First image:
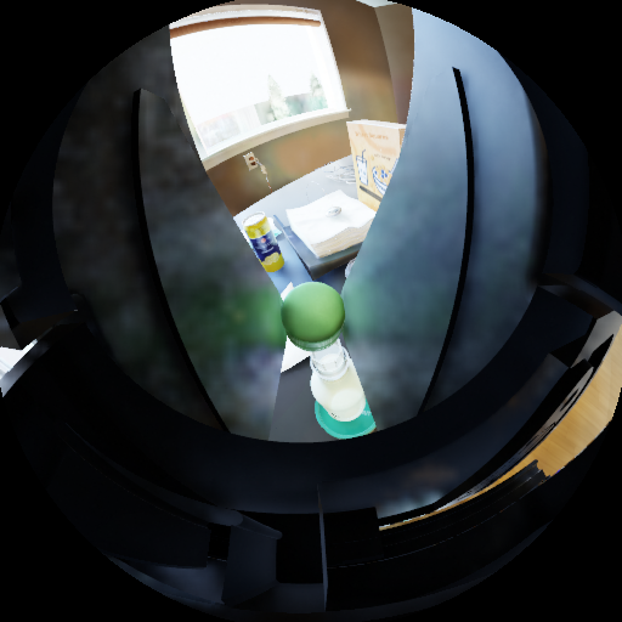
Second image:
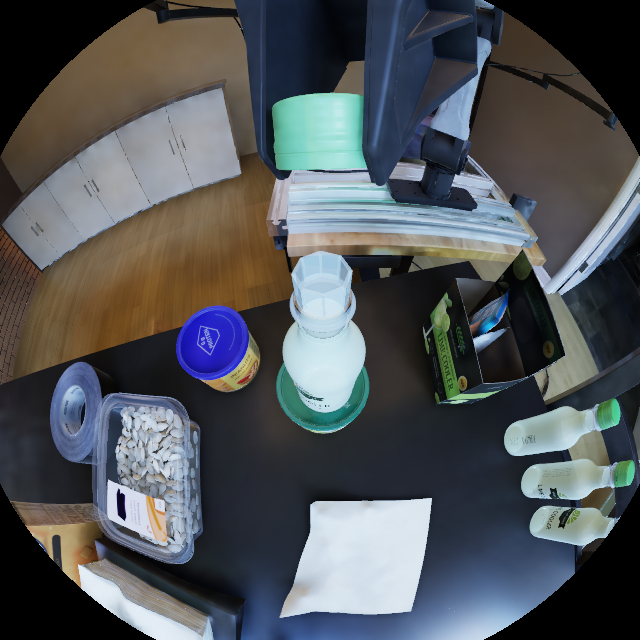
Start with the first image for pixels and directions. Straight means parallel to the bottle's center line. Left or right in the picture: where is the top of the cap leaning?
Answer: Right
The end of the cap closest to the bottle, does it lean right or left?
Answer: It leans left.
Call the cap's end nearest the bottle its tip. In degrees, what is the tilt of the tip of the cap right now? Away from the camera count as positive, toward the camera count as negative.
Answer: +18°
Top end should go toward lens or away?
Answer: away
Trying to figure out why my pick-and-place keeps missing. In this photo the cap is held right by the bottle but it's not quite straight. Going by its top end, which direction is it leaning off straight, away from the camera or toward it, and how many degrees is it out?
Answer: Toward the camera, 18°
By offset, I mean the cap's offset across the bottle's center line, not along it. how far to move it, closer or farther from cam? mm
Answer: farther, 5.6 mm
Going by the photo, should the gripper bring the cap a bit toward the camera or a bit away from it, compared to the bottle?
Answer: A bit away from the camera, 5.6 mm.
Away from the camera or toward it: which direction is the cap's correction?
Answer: Away from the camera.
